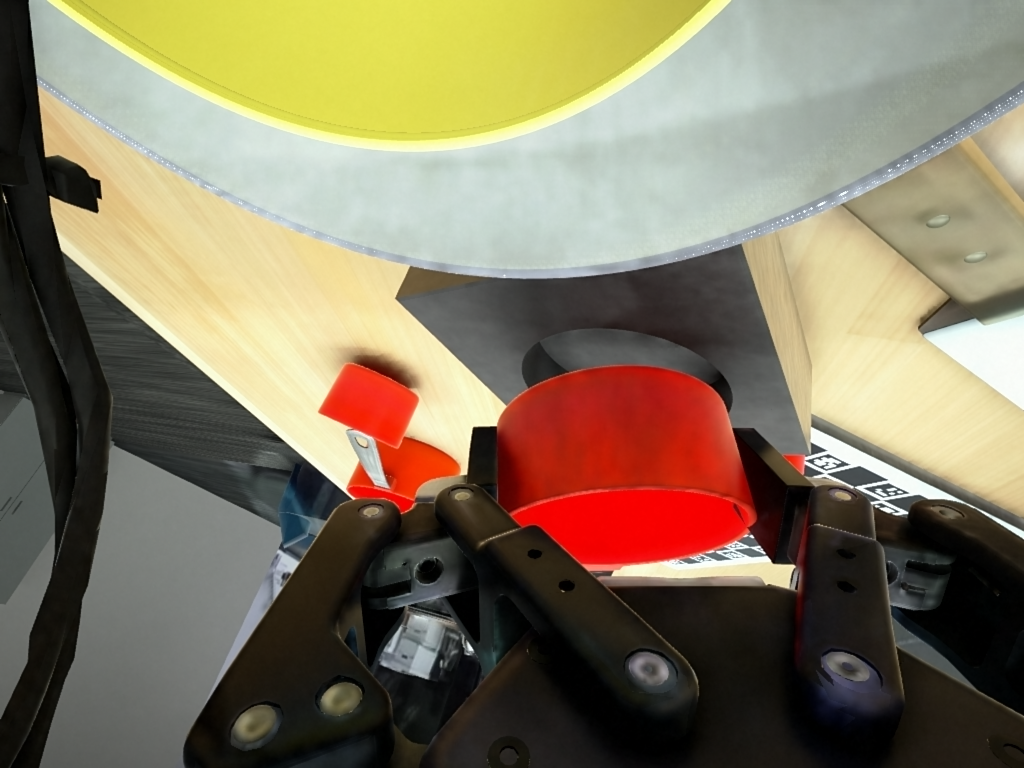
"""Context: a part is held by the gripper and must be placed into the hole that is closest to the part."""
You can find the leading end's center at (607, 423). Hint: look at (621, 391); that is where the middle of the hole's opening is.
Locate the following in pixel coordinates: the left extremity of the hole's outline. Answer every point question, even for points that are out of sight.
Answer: (521, 370)

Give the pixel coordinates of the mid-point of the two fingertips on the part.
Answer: (606, 446)

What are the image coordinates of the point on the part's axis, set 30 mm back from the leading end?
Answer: (617, 515)

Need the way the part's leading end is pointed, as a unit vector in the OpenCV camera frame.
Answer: [-0.01, -0.85, 0.53]

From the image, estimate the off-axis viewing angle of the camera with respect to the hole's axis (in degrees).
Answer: 61°

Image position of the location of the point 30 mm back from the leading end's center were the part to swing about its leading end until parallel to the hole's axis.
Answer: (587, 513)

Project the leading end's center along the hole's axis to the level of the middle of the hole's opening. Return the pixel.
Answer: (621, 358)

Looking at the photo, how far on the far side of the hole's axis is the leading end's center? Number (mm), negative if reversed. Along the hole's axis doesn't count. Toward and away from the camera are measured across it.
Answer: -22

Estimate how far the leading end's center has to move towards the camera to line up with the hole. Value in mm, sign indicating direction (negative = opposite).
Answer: -22

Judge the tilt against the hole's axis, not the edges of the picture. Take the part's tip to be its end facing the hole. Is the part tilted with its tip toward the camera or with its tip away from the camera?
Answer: It's tilted 3° with its tip away from the camera.

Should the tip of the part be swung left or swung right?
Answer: It should be swung right.
